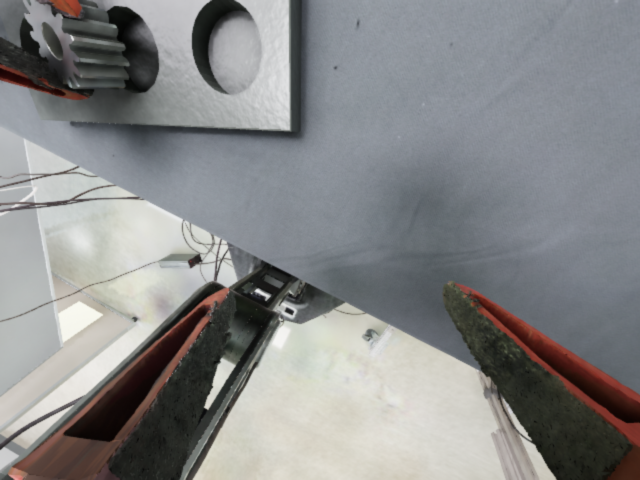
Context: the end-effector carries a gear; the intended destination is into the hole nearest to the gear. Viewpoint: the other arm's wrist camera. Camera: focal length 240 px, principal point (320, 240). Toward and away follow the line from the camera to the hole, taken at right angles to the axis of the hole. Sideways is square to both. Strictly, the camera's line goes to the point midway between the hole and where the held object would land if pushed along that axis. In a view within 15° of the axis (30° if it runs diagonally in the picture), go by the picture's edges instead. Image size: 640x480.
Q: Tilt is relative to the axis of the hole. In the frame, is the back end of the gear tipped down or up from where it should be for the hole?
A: down
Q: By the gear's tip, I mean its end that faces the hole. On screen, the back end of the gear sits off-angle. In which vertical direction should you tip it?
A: Up
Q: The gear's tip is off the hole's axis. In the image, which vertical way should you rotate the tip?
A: Down
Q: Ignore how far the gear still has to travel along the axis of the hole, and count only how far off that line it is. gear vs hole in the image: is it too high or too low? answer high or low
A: low
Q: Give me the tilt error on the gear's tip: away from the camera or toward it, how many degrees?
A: Toward the camera, 10°
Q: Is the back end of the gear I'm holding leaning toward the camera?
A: No.
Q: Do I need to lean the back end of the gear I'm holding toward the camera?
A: Yes.
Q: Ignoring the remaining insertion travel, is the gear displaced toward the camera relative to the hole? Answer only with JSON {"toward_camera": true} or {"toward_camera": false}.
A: {"toward_camera": false}
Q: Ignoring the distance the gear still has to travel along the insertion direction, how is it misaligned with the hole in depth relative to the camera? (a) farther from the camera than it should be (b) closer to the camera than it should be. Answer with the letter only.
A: a
